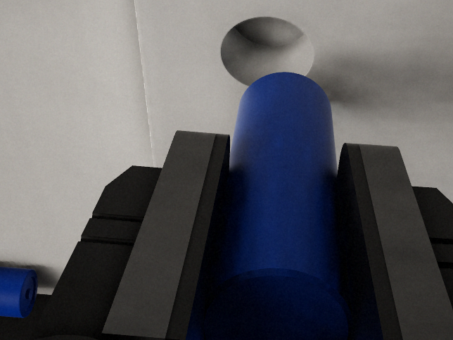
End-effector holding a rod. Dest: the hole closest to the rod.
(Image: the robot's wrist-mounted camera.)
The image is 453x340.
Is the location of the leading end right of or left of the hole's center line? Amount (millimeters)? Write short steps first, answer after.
Leading end at (284, 113), hole at (267, 55)
Gap along the axis ≈ 11.9 mm
Pushed straight in, it lands at (287, 69)
Its miss has a component of 21.3 px right
Scale that way ≈ 5.42 px/mm
Offset = 21.3 / 5.42 = 3.9 mm
So: right, 3.9 mm

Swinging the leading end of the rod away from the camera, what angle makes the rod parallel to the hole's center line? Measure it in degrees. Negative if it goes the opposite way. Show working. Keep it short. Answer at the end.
If it were straight, the rod would be seen about 44° from end-on
It's seen about 27° from end-on
Its back end leans 44 - 27 = 17° towards the camera, so its leading end points away from the camera
So: -17

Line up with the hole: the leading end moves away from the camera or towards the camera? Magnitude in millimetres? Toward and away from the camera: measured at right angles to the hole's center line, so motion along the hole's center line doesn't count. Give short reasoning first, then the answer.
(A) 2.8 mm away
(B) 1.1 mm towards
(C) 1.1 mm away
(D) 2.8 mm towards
Leading end at (284, 113), hole at (267, 55)
Gap along the axis ≈ 11.9 mm
Pushed straight in, it lands at (287, 69)
Its miss has a component of 11.7 px away from the camera
Scale that way ≈ 4.22 px/mm
Offset = 11.7 / 4.22 = 2.8 mm
So: D

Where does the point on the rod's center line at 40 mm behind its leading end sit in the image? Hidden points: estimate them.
(278, 270)

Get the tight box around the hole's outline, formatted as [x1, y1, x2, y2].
[221, 17, 312, 89]

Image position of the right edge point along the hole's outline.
(313, 59)

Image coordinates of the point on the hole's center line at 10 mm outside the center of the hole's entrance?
(263, 92)

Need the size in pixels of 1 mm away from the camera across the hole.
4.3

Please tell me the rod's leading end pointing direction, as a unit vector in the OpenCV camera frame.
[0.04, -0.49, 0.87]
